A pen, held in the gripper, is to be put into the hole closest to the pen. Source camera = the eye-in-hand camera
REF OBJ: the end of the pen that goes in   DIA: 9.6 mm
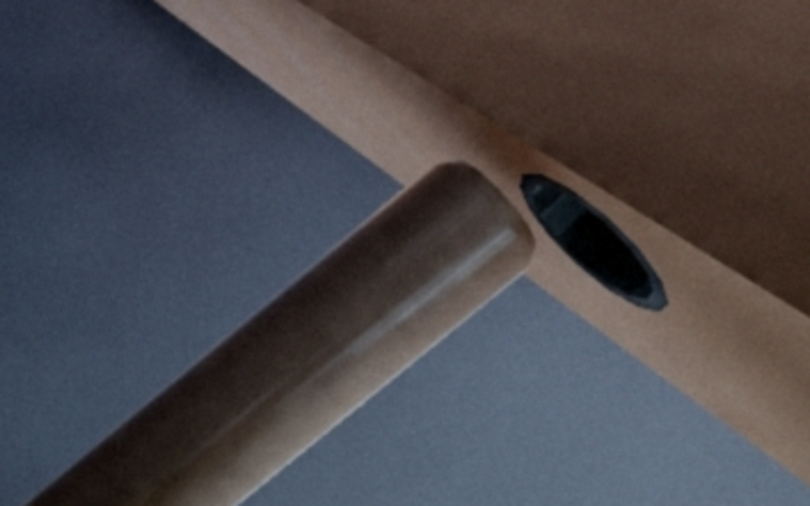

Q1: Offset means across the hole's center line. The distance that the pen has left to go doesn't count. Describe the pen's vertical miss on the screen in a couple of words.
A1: Too far up
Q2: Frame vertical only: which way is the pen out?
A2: Toward the top
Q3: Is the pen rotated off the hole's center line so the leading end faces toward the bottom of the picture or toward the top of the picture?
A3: Down
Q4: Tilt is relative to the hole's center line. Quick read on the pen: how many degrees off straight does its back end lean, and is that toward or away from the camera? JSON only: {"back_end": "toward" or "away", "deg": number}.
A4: {"back_end": "away", "deg": 2}
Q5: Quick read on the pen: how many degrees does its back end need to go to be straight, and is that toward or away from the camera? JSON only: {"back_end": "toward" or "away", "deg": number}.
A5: {"back_end": "toward", "deg": 2}
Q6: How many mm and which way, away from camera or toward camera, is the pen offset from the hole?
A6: 2.0 mm toward the camera.
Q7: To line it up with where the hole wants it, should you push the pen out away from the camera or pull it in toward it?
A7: Push out
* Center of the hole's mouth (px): [590, 242]
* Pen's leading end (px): [495, 204]
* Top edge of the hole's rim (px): [533, 187]
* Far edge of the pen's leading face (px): [486, 215]
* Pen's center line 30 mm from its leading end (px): [160, 478]
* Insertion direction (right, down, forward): [0.74, -0.67, -0.02]
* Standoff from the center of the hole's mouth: 3.2 mm
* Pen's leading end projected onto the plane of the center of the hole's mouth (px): [530, 172]
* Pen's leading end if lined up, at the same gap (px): [555, 273]
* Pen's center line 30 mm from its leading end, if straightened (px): [171, 495]
